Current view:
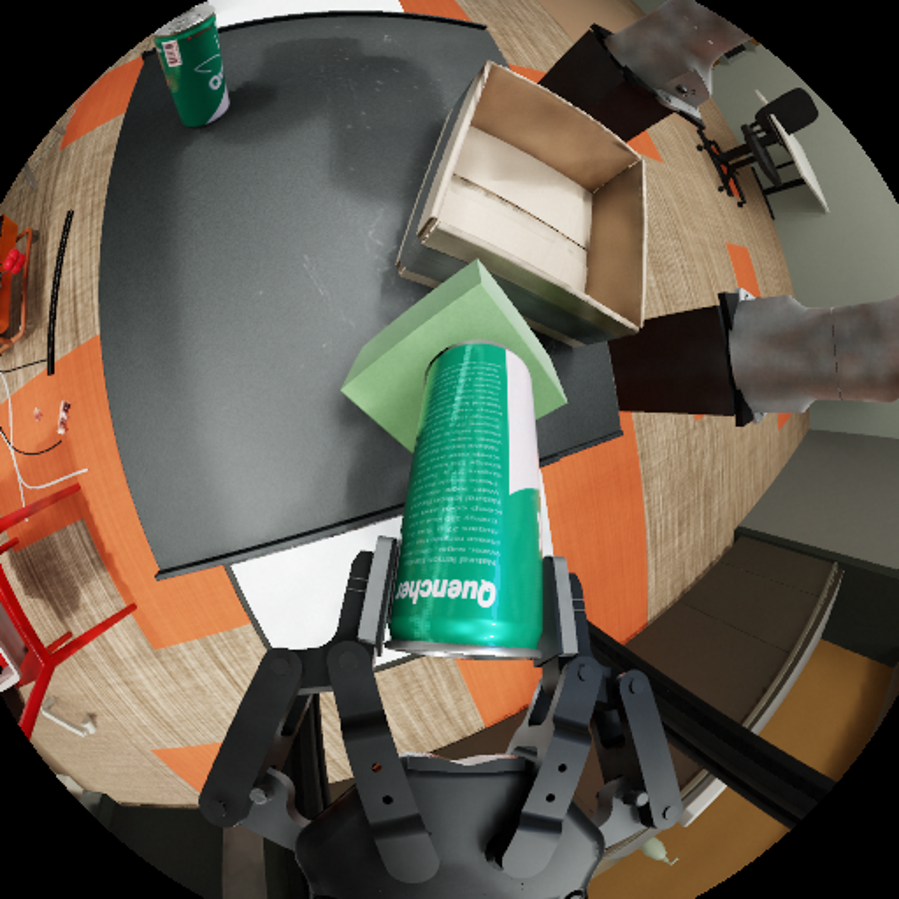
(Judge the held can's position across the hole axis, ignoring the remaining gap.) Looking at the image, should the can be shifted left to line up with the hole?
Yes
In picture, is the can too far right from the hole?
Yes
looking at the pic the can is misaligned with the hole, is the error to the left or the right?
to the right
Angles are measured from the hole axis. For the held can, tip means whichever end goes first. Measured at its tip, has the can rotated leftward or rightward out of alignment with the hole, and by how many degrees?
Rightward, 4°
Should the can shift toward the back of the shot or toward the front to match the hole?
Toward the back
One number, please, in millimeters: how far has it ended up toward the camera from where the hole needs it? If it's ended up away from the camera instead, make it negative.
+14 mm
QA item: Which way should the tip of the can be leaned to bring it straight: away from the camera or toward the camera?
The tip should be leaned 11° away from the camera.
